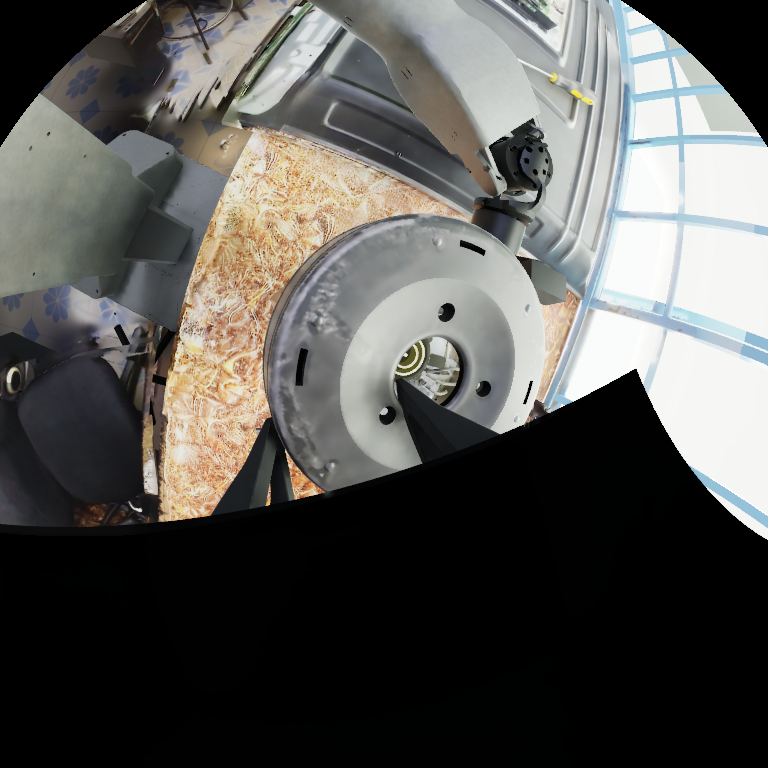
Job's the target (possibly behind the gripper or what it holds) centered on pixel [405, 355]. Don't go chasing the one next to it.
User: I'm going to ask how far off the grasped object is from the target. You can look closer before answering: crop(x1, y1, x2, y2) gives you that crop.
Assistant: crop(220, 190, 610, 580)
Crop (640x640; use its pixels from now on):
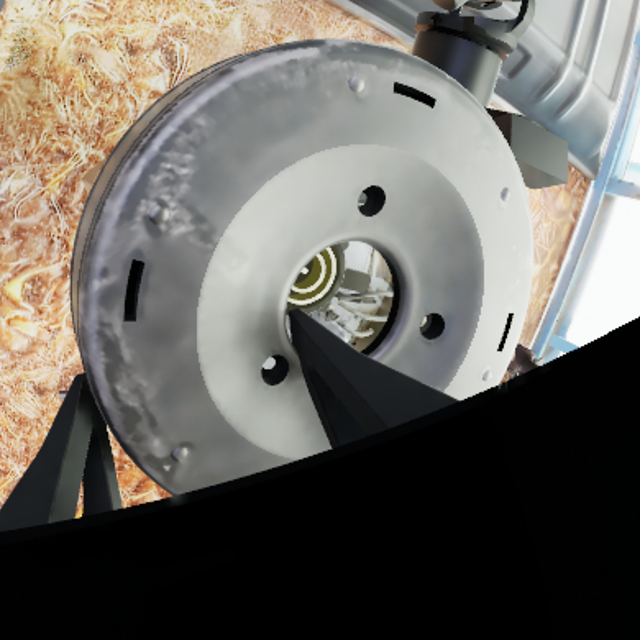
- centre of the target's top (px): (304, 270)
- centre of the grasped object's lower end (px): (314, 287)
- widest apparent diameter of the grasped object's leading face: 450 px
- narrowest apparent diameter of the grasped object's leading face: 400 px
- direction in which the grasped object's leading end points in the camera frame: [-0.37, -0.32, 0.88]
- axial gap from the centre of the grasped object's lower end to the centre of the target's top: 19 mm
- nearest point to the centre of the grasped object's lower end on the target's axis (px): (328, 285)
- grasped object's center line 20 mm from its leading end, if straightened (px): (344, 307)
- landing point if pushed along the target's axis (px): (291, 272)
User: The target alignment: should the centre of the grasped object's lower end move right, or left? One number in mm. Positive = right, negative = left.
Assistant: 5
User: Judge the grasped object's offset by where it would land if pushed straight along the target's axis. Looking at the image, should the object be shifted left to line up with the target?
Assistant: No
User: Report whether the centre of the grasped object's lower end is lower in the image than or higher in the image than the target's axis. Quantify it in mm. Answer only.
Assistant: 0 mm
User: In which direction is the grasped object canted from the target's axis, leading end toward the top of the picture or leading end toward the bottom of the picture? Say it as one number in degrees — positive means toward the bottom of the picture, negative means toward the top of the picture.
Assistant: 1
